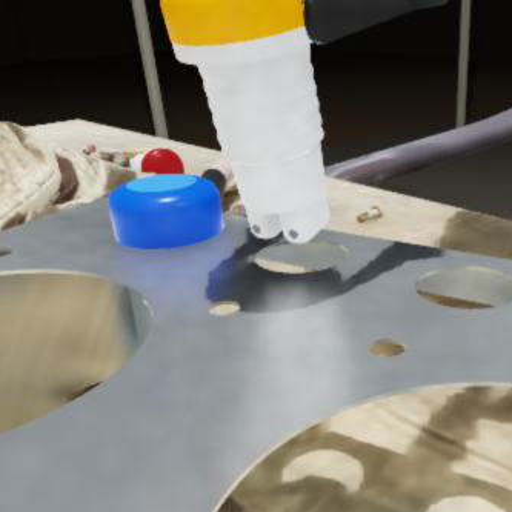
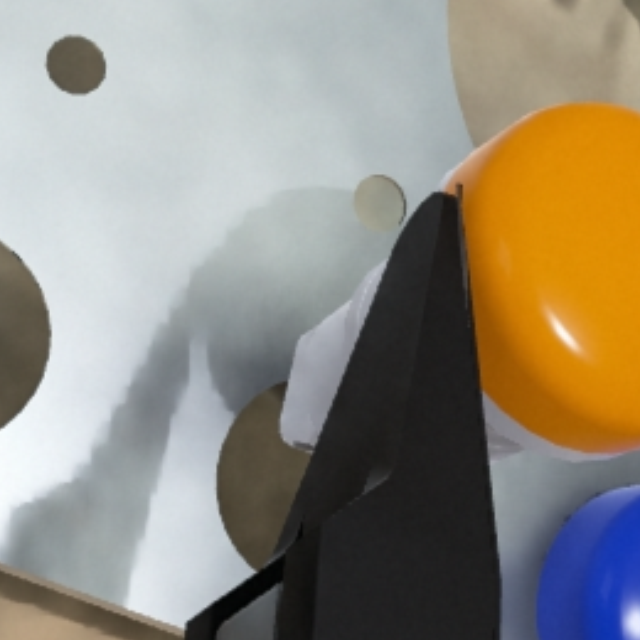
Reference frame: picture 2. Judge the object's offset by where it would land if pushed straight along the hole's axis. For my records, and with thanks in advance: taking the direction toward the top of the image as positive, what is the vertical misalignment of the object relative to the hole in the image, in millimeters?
+6 mm
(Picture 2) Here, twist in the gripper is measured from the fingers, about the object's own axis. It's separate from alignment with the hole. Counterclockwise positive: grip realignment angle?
+2°
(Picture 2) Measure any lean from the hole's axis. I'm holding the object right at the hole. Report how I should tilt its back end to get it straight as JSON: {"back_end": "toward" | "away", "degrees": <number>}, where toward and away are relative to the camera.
{"back_end": "toward", "degrees": 6}
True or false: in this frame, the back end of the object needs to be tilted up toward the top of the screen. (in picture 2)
False
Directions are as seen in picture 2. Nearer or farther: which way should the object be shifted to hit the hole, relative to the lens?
Nearer
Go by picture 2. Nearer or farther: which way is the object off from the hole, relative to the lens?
Farther
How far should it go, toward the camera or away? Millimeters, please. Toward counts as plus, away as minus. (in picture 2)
+1 mm
